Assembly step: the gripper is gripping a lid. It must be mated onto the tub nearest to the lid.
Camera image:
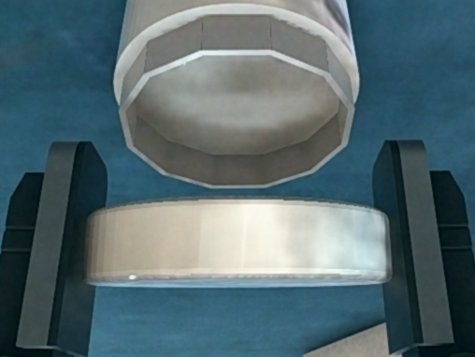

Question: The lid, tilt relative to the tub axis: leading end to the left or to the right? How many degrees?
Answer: 0°
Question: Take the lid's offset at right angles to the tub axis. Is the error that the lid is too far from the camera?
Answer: No
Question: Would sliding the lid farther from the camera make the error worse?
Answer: No
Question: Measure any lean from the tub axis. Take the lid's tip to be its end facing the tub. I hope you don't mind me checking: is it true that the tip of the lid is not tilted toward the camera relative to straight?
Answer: No
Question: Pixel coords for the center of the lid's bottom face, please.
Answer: (238,217)
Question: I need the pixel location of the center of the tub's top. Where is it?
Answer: (237,128)
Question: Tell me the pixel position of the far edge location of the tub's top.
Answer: (237,190)
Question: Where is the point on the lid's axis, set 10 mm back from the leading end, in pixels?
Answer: (238,270)
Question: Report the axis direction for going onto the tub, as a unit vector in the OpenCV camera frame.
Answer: [-0.03, -0.77, 0.64]
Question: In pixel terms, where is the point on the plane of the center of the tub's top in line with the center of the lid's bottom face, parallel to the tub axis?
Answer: (238,126)
